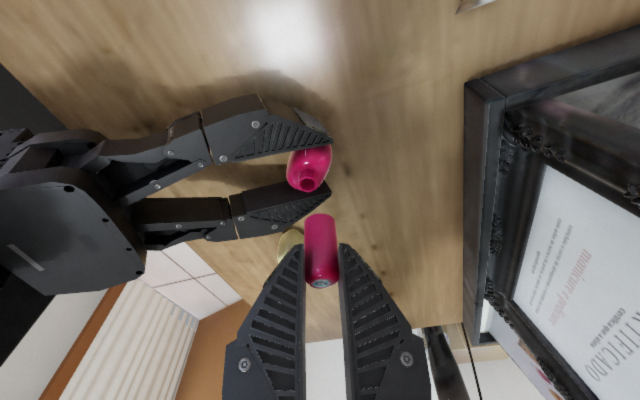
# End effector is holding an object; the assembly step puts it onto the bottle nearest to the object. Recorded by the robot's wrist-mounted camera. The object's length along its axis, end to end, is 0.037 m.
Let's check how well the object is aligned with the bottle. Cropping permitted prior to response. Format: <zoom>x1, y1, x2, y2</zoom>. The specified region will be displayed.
<zoom>220, 140, 390, 310</zoom>
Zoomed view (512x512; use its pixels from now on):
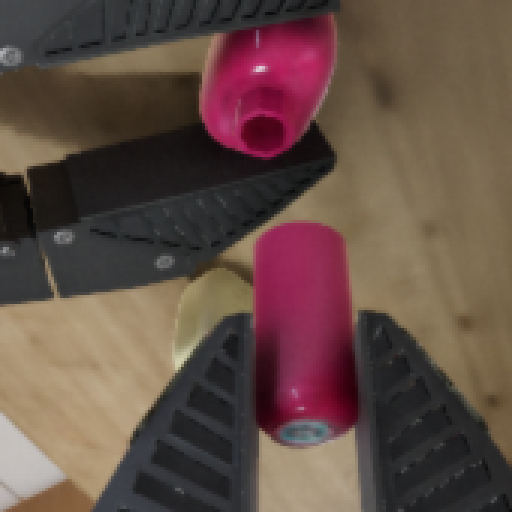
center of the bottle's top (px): (263, 134)
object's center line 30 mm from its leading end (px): (306, 394)
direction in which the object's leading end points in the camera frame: [-0.04, -0.75, 0.66]
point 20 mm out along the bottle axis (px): (261, 196)
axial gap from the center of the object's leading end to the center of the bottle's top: 33 mm
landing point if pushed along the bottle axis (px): (299, 139)
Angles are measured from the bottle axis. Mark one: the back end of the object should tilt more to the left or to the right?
left
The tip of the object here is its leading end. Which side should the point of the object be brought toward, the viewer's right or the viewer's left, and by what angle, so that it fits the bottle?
The viewer's right, 2°
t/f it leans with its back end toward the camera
false
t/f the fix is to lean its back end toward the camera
true
